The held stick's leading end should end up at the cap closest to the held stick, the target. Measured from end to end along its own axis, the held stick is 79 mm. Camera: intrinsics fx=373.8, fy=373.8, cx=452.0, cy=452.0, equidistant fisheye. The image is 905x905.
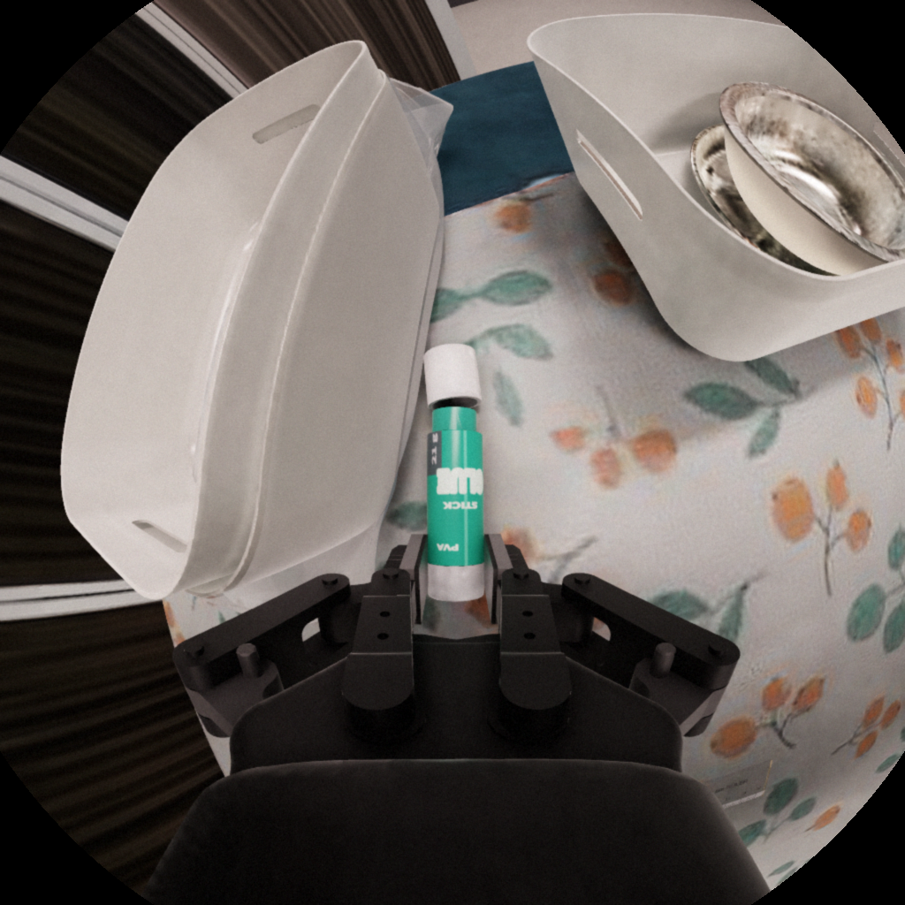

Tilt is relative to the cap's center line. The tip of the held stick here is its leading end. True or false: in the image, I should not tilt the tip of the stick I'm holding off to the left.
False
